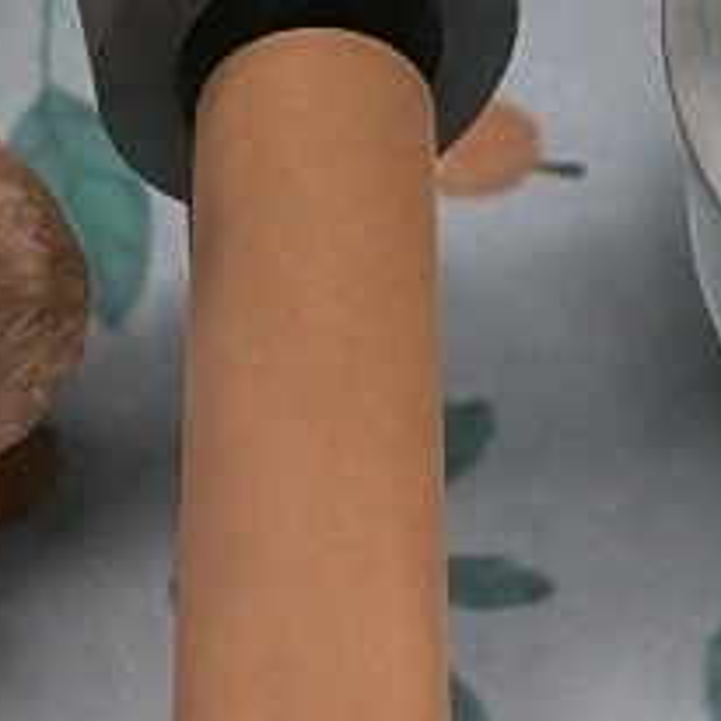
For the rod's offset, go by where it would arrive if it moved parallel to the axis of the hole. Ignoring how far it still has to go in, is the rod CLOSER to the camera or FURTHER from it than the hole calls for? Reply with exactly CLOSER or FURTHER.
FURTHER

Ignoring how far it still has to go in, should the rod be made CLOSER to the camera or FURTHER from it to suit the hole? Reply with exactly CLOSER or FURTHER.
CLOSER

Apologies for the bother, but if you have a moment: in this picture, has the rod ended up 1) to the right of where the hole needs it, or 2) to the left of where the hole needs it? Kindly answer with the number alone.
2

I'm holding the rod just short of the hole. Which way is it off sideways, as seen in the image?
Left.

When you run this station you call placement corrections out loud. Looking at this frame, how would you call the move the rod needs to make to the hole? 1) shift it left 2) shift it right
2

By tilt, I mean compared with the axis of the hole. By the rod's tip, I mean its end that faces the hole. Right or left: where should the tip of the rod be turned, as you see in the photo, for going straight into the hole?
left

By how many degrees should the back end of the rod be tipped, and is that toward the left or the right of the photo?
11°, toward the right.

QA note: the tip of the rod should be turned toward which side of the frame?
Left
